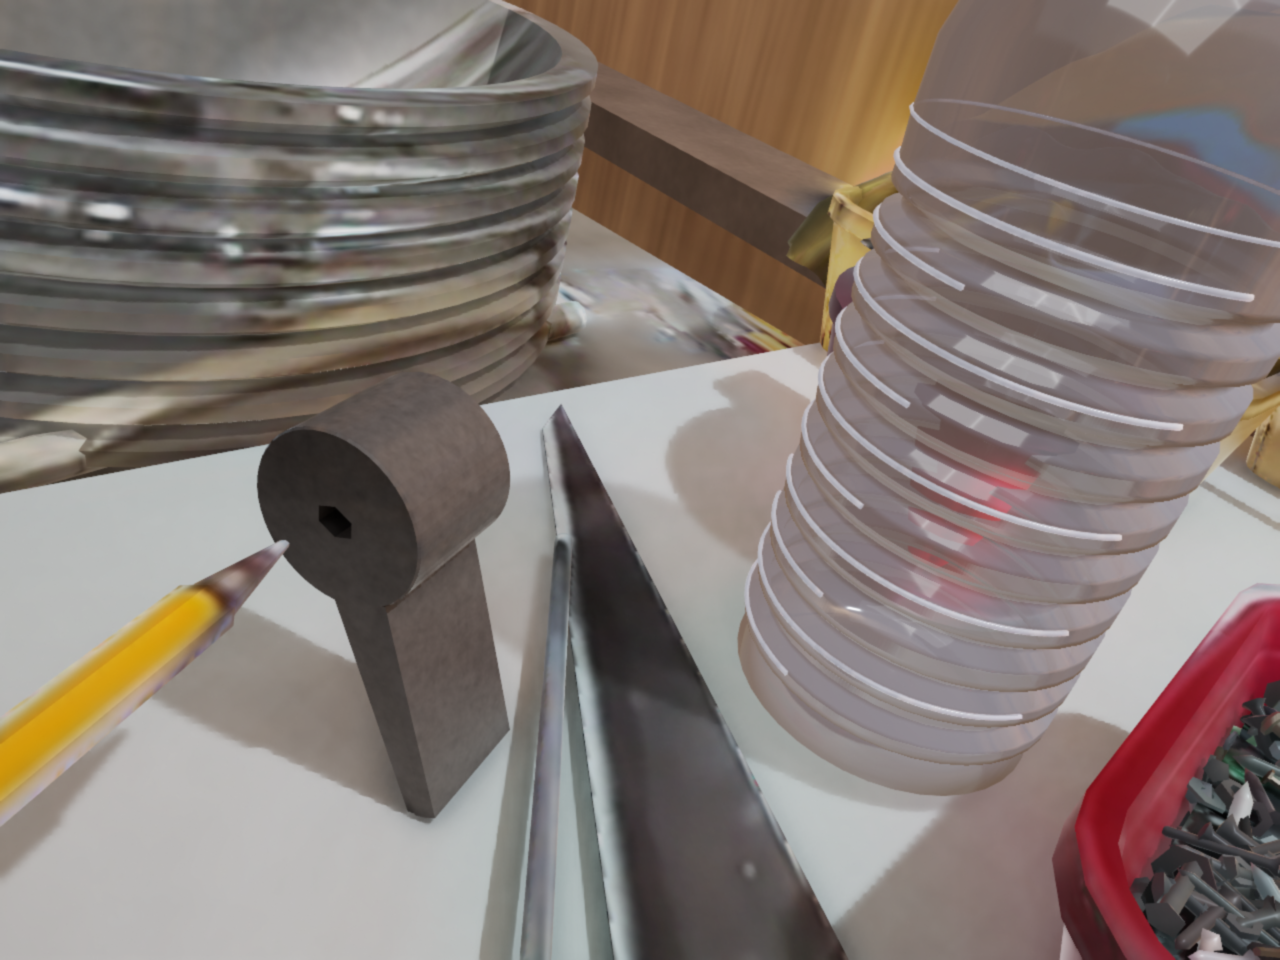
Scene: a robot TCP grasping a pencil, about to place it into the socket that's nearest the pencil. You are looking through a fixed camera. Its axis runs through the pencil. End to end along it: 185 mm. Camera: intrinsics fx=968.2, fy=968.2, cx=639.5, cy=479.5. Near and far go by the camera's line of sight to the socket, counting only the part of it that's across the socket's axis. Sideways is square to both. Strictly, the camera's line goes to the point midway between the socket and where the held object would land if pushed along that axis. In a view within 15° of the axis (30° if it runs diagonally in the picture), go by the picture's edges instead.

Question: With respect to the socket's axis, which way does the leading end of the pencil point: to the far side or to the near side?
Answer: far side
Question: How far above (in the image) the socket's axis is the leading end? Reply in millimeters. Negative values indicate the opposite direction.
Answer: +1.9
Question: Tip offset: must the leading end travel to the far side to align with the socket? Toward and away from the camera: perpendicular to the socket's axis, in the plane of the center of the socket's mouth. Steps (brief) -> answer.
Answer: Leading end at [285, 543], socket at [334, 522]
Gap along the axis ≈ 10.7 mm
Pushed straight in, it lands at [324, 517]
Its miss has a component of 6.2 px to the far side
Scale that way ≈ 3.35 px/mm
Offset = 6.2 / 3.35 = 1.9 mm
=> no
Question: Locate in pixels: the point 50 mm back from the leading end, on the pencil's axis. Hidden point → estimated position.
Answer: [93, 695]
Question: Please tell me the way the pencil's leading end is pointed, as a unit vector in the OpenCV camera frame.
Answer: [0.20, -0.37, 0.91]
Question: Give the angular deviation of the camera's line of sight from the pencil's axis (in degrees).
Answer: 40 degrees
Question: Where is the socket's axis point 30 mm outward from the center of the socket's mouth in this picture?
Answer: [215, 601]
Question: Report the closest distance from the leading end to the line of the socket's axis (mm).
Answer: 2.6 mm
